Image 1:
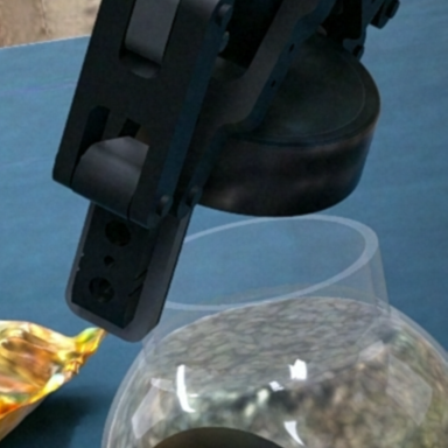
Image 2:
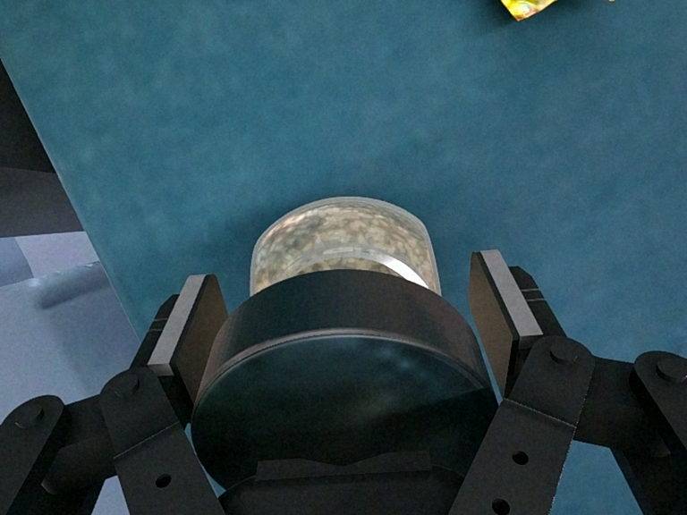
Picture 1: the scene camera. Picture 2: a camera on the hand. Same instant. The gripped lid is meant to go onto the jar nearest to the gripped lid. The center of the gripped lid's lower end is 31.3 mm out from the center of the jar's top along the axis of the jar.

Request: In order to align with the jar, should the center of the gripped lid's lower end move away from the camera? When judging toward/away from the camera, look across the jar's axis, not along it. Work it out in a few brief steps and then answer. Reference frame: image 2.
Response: Image 2: leading end at (345, 377), jar at (348, 343)
Image 1: leading end at (227, 139), jar at (253, 260)
Let g be the gap along the axis, d the offset away from image 2's camera, and s the offset to the right in image 2
s ≈ -0.5 mm
In image 2 it looks 8.2 mm out along the axis: 0.28 g + 0.96 d + 0.01 s = 8.2
In image 1 it looks 29.4 mm out along the axis: 0.94 g - 0.2 d + 0.28 s = 29.4
Solving: g = 31.3 mm, d = -0.6 mm
Final answer: Yes
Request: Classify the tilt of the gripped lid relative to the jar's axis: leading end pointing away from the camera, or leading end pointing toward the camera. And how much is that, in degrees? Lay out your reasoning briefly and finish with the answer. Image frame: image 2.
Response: Leading end at (345, 377)
10 mm back along its center line: (345, 410)
If it were straight, that would be at (345, 393)
The difference has a component of 19.5 px away from the camera
At about 4.26 px/mm, that's 19.5 / 4.26 = 4.6 mm
Its rear end leans asin(4.6 / 10) = 27° that way, so its leading end points toward the camera
Final answer: Toward, 27°
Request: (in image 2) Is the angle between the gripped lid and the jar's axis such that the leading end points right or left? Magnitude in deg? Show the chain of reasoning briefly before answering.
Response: Leading end at (345, 377)
10 mm back along its center line: (345, 410)
If it were straight, that would be at (345, 393)
The difference has a component of 1.0 px right
At about 4.43 px/mm, that's 1.0 / 4.43 = 0.2 mm
Its rear end leans asin(0.2 / 10) = 1° that way, so its leading end points left
Final answer: Left, 1°
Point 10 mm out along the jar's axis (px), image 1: (246, 222)
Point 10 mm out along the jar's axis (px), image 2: (348, 353)
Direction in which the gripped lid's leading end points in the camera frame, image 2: [0.00, -0.55, 0.84]
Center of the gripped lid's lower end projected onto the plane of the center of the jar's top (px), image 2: (346, 341)
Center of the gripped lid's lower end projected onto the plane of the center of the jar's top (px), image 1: (250, 261)
